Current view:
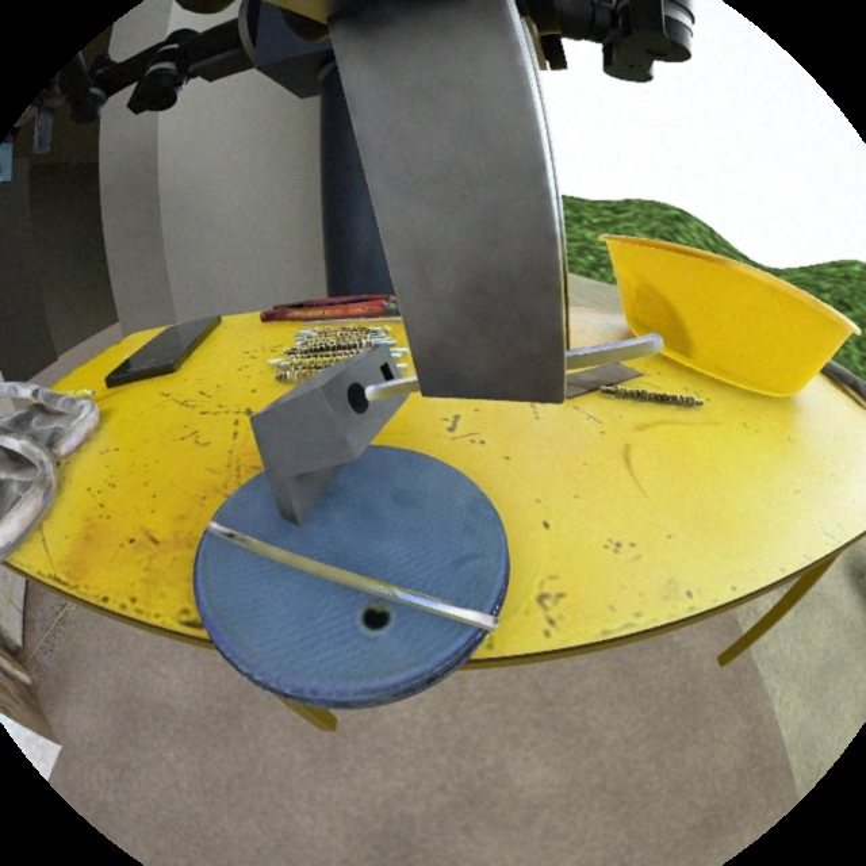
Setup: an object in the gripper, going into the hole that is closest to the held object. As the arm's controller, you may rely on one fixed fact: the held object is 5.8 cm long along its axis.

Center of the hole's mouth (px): (358, 398)
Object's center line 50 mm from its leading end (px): (618, 351)
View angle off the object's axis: 53°
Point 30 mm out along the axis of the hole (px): (484, 356)

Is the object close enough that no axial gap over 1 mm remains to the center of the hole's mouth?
No
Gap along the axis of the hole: 4 mm
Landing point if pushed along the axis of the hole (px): (351, 400)

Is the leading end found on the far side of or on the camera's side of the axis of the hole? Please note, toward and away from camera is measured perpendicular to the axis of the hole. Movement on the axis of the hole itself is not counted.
Camera's side

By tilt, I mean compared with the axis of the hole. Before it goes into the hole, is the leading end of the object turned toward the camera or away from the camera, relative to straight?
away

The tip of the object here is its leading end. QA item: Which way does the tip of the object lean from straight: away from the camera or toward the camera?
The tip leans 5° away from the camera.
